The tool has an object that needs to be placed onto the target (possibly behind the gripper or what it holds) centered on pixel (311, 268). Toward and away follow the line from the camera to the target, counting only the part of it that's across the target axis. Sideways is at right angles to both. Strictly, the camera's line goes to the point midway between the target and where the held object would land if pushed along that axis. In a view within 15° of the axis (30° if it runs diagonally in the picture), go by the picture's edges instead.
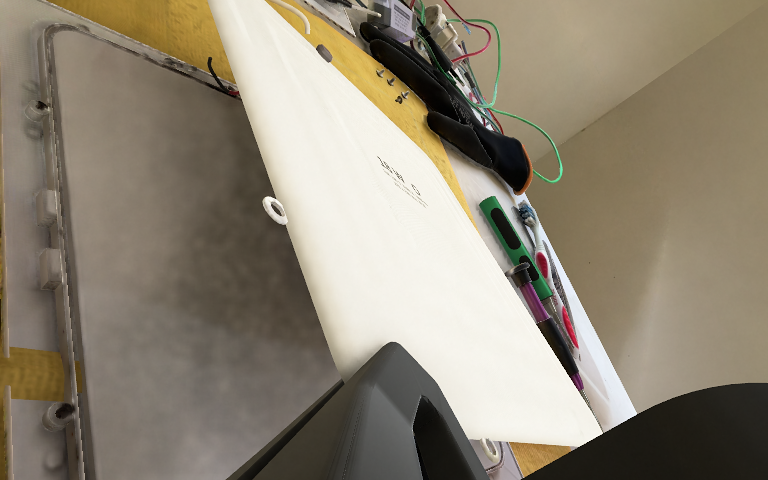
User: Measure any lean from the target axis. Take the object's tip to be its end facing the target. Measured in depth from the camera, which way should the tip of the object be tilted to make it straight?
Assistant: Away from the camera
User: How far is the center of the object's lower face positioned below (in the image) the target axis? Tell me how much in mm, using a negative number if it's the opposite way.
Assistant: +7.6
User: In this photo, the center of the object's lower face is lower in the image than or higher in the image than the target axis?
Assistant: lower
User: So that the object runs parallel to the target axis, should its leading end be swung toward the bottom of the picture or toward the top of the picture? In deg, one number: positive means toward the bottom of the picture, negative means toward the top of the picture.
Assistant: -1
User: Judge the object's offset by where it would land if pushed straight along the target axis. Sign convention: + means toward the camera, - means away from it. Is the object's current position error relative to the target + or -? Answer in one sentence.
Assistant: The error is -.
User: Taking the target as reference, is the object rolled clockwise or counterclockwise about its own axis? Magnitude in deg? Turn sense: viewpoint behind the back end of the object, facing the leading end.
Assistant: 7 degrees clockwise
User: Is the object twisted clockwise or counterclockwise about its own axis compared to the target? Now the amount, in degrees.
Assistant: 7 degrees clockwise
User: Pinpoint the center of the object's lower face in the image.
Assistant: (414, 214)
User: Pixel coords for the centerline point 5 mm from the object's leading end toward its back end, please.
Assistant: (423, 206)
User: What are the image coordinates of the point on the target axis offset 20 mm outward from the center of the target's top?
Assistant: (342, 244)
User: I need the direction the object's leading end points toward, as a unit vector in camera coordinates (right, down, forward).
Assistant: [-0.76, 0.59, 0.28]
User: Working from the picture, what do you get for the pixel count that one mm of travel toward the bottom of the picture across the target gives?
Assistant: 2.4
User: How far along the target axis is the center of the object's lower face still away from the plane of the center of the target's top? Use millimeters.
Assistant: 45.8 mm
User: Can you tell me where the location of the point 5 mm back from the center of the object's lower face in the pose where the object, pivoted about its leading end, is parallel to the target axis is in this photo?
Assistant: (423, 207)
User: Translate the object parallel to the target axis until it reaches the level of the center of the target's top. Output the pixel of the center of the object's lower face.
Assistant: (339, 269)
